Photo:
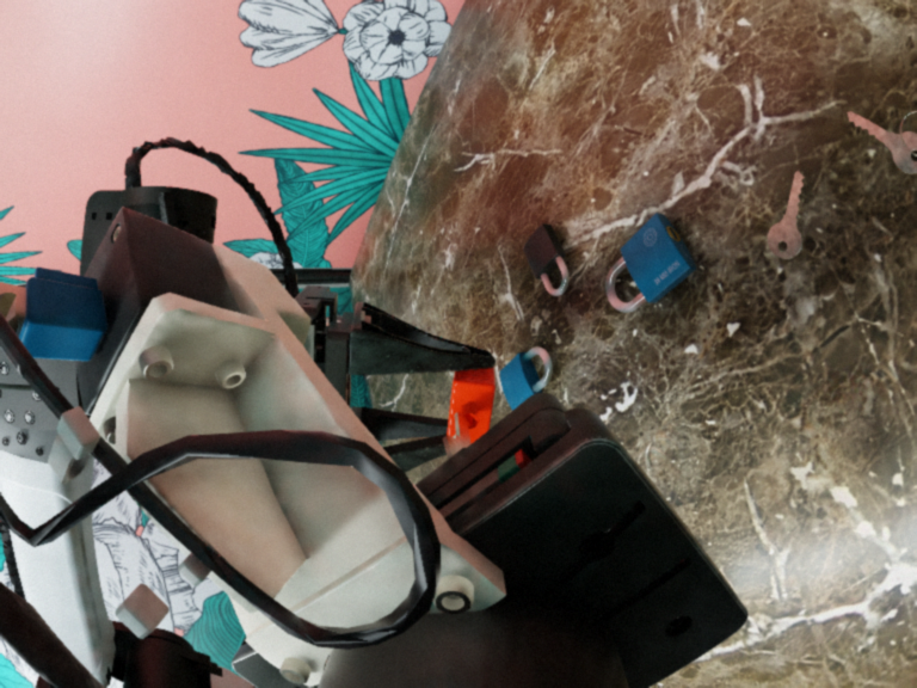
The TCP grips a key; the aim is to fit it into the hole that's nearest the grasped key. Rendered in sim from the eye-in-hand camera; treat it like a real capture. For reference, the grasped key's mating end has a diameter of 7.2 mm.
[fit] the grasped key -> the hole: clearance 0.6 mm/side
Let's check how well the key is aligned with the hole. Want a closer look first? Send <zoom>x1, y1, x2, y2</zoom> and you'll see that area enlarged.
<zoom>390, 340, 510, 460</zoom>
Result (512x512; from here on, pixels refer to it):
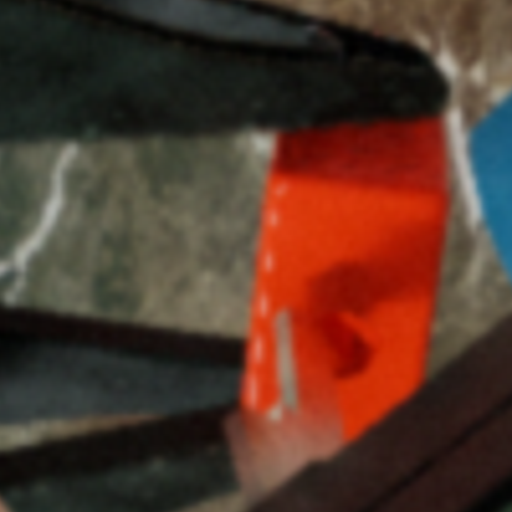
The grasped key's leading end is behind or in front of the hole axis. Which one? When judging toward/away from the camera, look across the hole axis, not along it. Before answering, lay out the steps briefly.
Leading end at x=301, y=322, hole at x=339, y=345
Gap along the axis ≈ 2.3 mm
Pushed straight in, it lands at x=302, y=314
Its miss has a component of 28.1 px toward the viewer
Scale that way ≈ 8.13 px/mm
Offset = 28.1 / 8.13 = 3.5 mm
So: in front
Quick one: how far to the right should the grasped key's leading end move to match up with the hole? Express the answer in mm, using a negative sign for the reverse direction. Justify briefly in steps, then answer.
Leading end at x=301, y=322, hole at x=339, y=345
Gap along the axis ≈ 2.3 mm
Pushed straight in, it lands at x=302, y=314
Its miss has a component of 39.7 px to the left
Scale that way ≈ 9.03 px/mm
Offset = 39.7 / 9.03 = 4.4 mm
So: 4.4
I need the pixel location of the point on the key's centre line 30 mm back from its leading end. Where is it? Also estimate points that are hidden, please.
x=316, y=451
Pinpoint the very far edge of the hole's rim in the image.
x=336, y=379
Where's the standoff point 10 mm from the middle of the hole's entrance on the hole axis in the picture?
x=336, y=386
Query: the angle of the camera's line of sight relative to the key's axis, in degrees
24°
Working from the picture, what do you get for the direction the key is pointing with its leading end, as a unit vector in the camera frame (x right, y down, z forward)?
[-0.04, -0.25, 0.97]
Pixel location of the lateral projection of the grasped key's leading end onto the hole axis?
x=338, y=354
